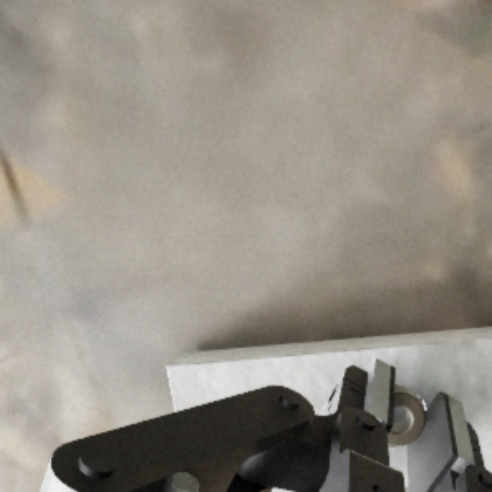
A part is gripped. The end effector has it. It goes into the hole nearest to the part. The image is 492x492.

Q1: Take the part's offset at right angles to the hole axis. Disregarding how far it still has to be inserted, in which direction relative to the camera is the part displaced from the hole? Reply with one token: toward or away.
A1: toward
